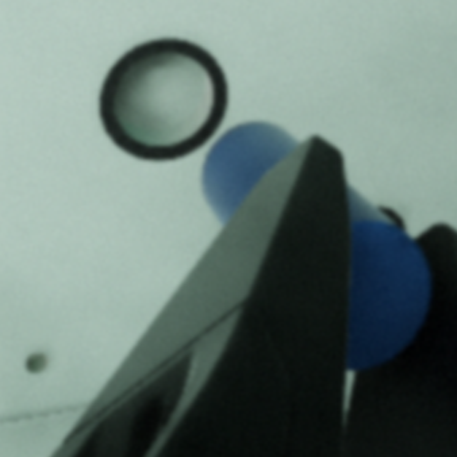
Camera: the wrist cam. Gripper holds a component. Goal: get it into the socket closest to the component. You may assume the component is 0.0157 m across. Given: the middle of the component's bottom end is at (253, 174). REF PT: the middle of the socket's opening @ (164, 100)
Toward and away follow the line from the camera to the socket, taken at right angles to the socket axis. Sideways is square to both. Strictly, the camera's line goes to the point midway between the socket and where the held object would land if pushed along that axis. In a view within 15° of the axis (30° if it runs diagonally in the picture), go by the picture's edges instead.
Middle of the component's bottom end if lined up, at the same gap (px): (195, 181)
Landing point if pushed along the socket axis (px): (213, 95)
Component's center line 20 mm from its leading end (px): (290, 214)
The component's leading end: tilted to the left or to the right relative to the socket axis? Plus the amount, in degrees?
5 degrees left
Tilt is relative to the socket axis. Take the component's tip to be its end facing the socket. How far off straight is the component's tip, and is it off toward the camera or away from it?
8°, away from the camera
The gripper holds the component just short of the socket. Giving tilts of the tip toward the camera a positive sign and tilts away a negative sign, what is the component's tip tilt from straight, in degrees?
-8°
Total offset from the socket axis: 8.5 mm
